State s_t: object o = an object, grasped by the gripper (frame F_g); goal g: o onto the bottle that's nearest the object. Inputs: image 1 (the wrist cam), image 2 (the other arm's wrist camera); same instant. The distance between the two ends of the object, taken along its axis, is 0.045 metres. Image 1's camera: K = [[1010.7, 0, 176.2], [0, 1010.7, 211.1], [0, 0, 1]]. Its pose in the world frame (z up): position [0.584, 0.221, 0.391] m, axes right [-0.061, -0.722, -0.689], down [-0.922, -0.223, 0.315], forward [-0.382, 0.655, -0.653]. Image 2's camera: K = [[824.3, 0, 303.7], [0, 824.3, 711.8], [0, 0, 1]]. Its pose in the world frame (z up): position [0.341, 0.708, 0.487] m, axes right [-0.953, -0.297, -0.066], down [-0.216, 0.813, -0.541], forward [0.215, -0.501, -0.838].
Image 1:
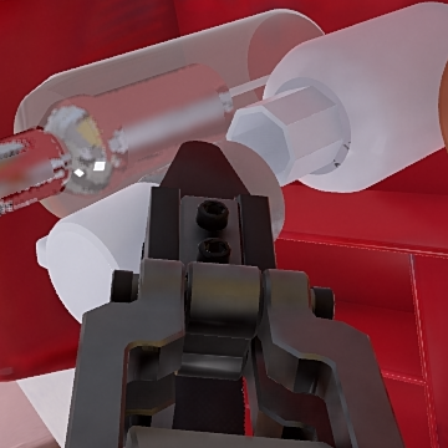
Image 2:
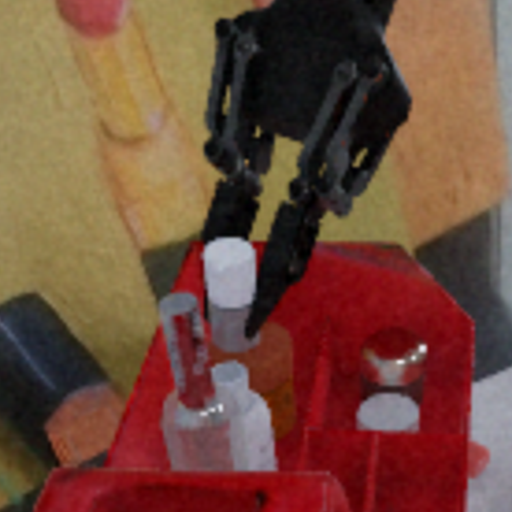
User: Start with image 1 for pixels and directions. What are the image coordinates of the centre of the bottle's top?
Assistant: [259, 147]
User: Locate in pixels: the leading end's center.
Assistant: [240, 194]
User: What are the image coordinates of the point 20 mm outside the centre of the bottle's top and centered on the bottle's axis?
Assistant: [200, 173]
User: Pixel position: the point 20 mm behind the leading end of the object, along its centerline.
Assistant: [176, 229]
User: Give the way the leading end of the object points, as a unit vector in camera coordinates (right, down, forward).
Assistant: [0.69, -0.37, 0.63]
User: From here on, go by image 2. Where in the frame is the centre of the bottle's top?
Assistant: [227, 373]
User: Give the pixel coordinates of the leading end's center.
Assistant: [236, 338]
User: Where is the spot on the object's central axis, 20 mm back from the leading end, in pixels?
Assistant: [233, 301]
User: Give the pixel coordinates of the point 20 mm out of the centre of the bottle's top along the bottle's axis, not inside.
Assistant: [222, 337]
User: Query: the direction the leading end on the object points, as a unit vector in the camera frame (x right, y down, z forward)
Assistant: [0.01, 0.53, 0.85]
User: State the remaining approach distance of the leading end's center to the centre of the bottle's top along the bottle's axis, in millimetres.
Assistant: 15.6 mm
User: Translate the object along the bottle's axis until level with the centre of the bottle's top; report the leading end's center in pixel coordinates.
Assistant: [240, 365]
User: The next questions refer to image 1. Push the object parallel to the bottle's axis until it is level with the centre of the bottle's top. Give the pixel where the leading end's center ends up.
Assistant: [286, 173]
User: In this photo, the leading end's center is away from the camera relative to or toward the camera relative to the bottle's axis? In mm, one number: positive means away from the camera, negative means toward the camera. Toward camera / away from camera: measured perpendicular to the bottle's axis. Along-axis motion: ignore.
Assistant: -4.1
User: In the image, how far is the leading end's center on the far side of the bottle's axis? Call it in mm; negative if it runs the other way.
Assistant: -4.1
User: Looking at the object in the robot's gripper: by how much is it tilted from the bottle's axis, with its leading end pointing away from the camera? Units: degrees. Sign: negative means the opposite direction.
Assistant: -2
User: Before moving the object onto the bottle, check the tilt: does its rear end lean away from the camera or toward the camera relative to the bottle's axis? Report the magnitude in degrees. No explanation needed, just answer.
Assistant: 2° away
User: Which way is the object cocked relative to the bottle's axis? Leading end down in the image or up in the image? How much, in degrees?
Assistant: 3° up
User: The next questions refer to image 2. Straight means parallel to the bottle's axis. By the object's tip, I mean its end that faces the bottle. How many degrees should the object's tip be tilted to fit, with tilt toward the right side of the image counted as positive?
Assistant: 3°
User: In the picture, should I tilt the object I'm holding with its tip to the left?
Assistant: No
